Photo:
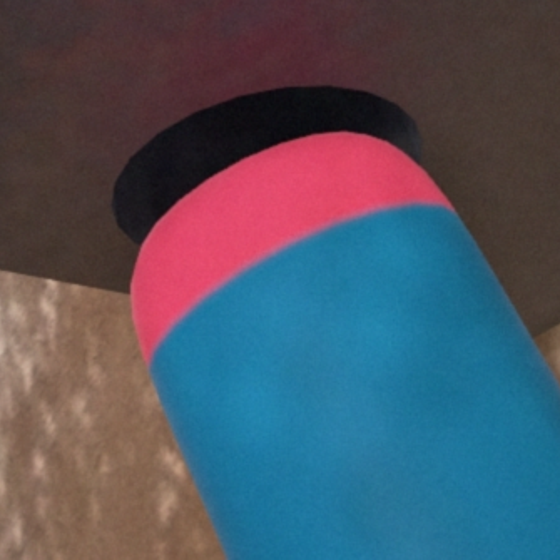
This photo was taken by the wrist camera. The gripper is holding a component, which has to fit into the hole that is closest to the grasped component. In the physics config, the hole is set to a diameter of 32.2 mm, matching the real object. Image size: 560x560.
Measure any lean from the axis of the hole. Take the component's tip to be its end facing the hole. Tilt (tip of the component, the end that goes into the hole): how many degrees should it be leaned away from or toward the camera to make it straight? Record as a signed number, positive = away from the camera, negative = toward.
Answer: 5°
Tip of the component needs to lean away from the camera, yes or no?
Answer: Yes
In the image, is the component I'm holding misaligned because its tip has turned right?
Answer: No
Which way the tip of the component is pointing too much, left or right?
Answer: It points too much to the left.
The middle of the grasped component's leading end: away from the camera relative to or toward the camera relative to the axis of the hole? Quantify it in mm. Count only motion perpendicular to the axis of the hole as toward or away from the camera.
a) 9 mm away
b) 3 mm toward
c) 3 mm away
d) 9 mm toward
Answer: b
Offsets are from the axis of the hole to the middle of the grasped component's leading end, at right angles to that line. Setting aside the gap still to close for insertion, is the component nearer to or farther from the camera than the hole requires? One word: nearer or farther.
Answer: nearer
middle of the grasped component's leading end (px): [262, 208]
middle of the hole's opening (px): [270, 184]
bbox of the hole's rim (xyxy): [110, 85, 422, 263]
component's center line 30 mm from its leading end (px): [413, 508]
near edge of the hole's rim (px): [249, 93]
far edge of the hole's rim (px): [286, 254]
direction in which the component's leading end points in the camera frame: [-0.42, -0.76, 0.49]
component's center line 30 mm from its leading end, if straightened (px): [337, 530]
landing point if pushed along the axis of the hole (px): [253, 170]
